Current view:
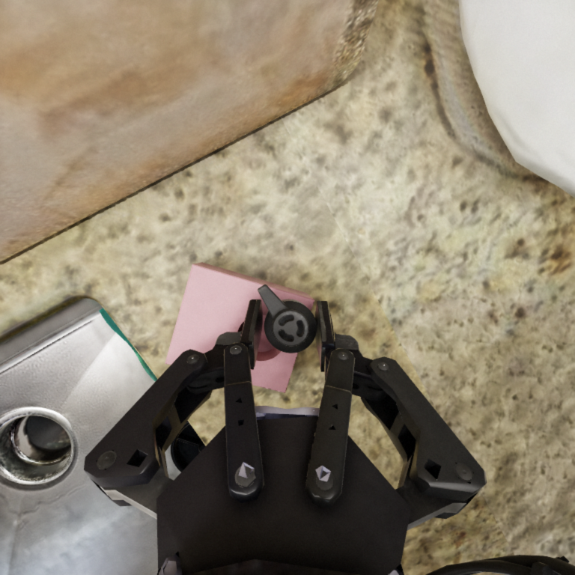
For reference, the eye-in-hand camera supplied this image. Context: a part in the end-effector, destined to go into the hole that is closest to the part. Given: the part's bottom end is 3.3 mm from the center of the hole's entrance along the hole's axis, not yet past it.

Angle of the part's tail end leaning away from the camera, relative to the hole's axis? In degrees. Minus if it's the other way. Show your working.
Leading end at (289,322)
30 mm back along its center line: (291,327)
If it were straight, that would be at (295,334)
The difference has a component of 7.5 px nearer to the camera
At about 1.74 px/mm, that's 7.5 / 1.74 = 4.3 mm
Its tail end leans asin(4.3 / 30) = 8° that way, so its leading end points further from the camera
=> -8

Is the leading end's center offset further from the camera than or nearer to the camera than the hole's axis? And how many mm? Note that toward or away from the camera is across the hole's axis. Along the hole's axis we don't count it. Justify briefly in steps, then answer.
Leading end at (289,322), hole at (261,337)
Gap along the axis ≈ 3.3 mm
Pushed straight in, it lands at (288,321)
Its miss has a component of 9.7 px nearer to the camera
Scale that way ≈ 1.46 px/mm
Offset = 9.7 / 1.46 = 6.6 mm
=> 6.6 mm nearer

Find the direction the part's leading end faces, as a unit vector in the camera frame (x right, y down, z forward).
[-0.04, 0.02, 1.00]

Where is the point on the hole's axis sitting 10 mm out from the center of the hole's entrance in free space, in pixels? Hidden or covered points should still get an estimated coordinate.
(261,342)

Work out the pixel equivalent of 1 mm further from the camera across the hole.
1.5

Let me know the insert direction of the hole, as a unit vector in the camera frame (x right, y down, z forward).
[-0.10, -0.12, 0.99]

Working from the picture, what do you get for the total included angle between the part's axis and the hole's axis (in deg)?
8
